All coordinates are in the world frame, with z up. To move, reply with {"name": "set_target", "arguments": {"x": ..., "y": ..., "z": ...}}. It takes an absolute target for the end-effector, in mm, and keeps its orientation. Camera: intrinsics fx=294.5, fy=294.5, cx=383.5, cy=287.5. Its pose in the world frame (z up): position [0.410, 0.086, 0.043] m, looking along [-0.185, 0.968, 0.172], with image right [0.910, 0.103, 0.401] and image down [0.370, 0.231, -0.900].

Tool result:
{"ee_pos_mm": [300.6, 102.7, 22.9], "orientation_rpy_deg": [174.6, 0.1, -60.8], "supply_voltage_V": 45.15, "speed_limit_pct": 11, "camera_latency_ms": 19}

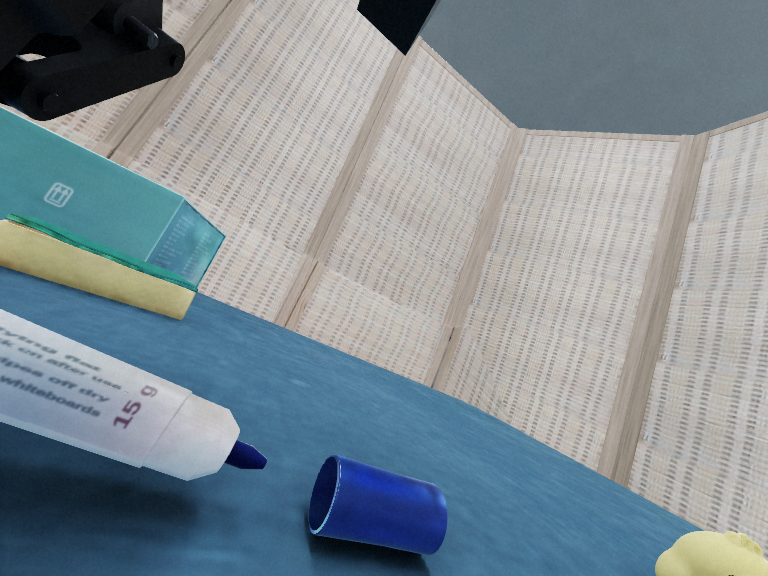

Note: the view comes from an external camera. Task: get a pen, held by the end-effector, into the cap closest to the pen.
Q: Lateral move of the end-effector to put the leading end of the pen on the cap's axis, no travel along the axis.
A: {"name": "set_target", "arguments": {"x": 300.6, "y": 102.6, "z": 20.5}}
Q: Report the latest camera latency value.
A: 19 ms
